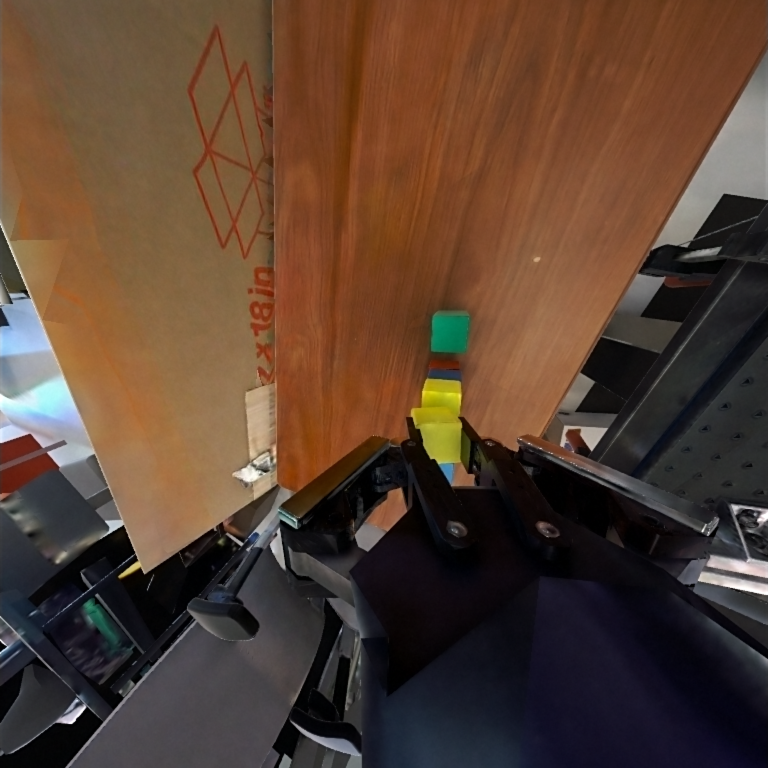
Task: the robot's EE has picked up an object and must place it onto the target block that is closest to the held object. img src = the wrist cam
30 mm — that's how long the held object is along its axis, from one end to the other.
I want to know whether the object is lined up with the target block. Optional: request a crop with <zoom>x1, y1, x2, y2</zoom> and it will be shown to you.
<zoom>340, 320, 480, 460</zoom>
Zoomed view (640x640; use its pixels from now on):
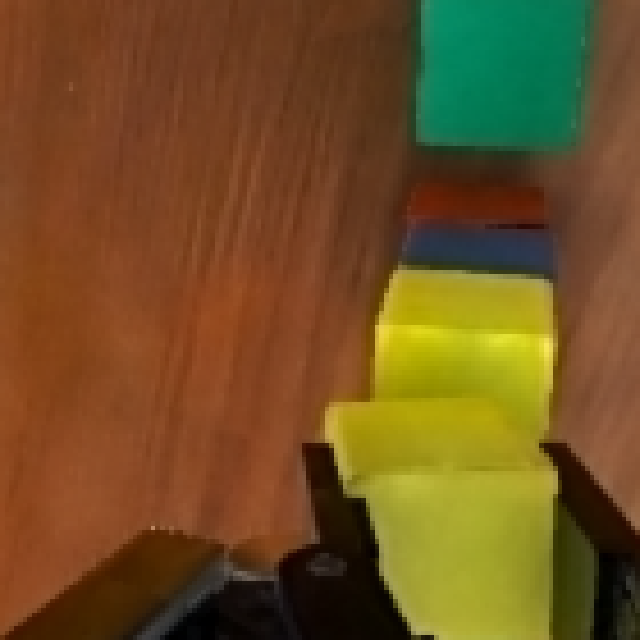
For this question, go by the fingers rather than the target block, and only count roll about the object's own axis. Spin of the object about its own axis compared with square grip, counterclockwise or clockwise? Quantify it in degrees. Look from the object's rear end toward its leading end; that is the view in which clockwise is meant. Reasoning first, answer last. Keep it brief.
Across its leading end, its midline runs from (327, 484) to (504, 474)
Square in the fingers, that would run from (327, 480) to (504, 478)
So it's rolled about 3° counterclockwise
=> 3° counterclockwise
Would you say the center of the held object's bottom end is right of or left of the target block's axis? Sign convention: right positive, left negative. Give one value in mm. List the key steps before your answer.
Leading end at (415, 479), target block at (450, 492)
Gap along the axis ≈ 7.6 mm
Pushed straight on, it lands at (419, 457)
Its miss has a component of 36.0 px left
Scale that way ≈ 6.01 px/mm
Offset = 36.0 / 6.01 = 6.0 mm
=> -6.0
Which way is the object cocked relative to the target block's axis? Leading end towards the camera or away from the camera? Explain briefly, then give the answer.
Leading end at (415, 479)
20 mm back along its center line: (441, 534)
If it were straight, that would be at (402, 549)
The difference has a component of 18.7 px towards the camera
At about 5.74 px/mm, that's 18.7 / 5.74 = 3.3 mm
Its rear end leans asin(3.3 / 20) = 9° that way, so its leading end points away from the camera
=> away
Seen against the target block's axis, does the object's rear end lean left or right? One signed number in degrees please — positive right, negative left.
15
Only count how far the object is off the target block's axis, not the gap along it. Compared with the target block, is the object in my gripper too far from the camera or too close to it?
It's too close to the camera.
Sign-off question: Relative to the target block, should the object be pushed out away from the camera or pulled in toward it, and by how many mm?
Out away from the camera, 5.7 mm
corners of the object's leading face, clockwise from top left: (324, 402), (504, 392), (504, 554), (330, 563)
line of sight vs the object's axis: 25°
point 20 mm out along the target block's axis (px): (442, 559)
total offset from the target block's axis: 8.3 mm
